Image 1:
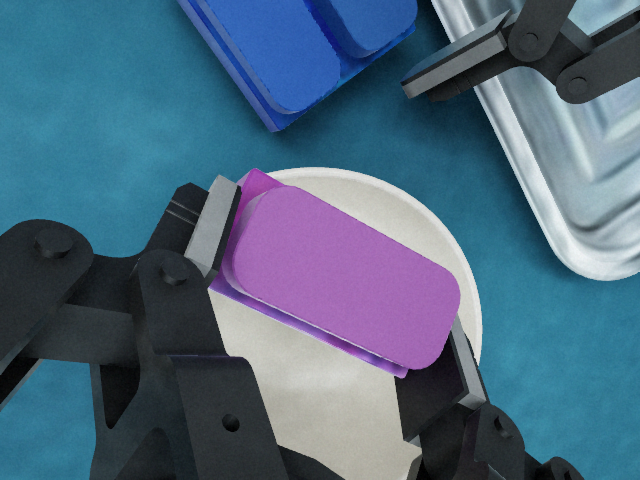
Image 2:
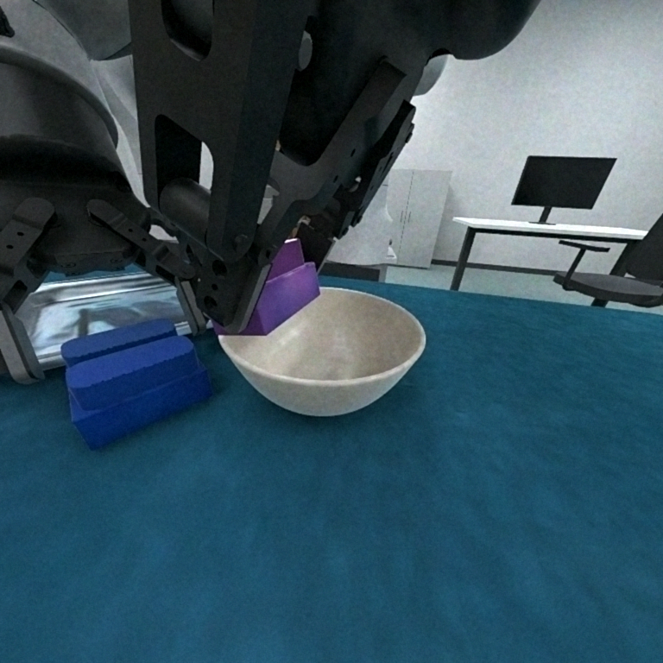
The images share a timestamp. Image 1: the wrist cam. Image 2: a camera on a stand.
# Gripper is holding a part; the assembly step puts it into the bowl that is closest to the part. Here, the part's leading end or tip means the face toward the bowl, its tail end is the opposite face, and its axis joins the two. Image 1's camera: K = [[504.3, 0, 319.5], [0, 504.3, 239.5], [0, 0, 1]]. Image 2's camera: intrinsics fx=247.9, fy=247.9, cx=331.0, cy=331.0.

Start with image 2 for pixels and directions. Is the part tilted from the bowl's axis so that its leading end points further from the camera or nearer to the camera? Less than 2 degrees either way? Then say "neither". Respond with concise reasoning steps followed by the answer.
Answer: Leading end at (276, 313)
10 mm back along its center line: (271, 296)
If it were straight, that would be at (275, 296)
The difference has a component of 0.8 px further from the camera
At about 0.67 px/mm, that's 0.8 / 0.67 = 1.2 mm
Its tail end leans asin(1.2 / 10) = 7° that way, so its leading end points nearer to the camera
=> nearer

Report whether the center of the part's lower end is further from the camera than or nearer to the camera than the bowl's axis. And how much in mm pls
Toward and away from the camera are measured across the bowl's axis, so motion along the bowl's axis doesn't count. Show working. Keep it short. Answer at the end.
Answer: Image 2: leading end at (276, 313), bowl at (324, 318)
Image 1: leading end at (306, 277), bowl at (314, 358)
Let g be the gap along the axis, d the offset away from image 2's camera, and s the offset to the right in image 2
s ≈ -28.1 mm
In image 2 it looks 2.1 mm out along the axis: 0.9 g + 0.43 d + 0.04 s = 2.1
In image 1 it looks 9.9 mm across the axis (right is positive): 0.87 d - 0.5 s = 9.9
Solving: g = 5.9 mm, d = -4.8 mm
=> nearer, 4.8 mm

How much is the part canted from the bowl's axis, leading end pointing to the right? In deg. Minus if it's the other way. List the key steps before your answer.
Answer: Leading end at (276, 313)
10 mm back along its center line: (271, 296)
If it were straight, that would be at (275, 296)
The difference has a component of 3.9 px to the left
At about 1.85 px/mm, that's 3.9 / 1.85 = 2.1 mm
Its tail end leans asin(2.1 / 10) = 12° that way, so its leading end points to the right
=> +12

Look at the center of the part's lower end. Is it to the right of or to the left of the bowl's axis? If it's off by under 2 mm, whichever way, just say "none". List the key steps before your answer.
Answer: Leading end at (276, 313), bowl at (324, 318)
Gap along the axis ≈ 6.0 mm
Pushed straight in, it lands at (276, 322)
Its miss has a component of 47.3 px to the left
Scale that way ≈ 1.69 px/mm
Offset = 47.3 / 1.69 = 28.0 mm
=> left
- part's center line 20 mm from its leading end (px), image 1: (332, 279)
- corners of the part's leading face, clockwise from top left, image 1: (237, 179), (408, 275), (370, 366), (186, 278)
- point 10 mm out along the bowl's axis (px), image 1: (321, 371)
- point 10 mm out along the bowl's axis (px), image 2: (324, 303)
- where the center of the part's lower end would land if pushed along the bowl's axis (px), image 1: (302, 272)
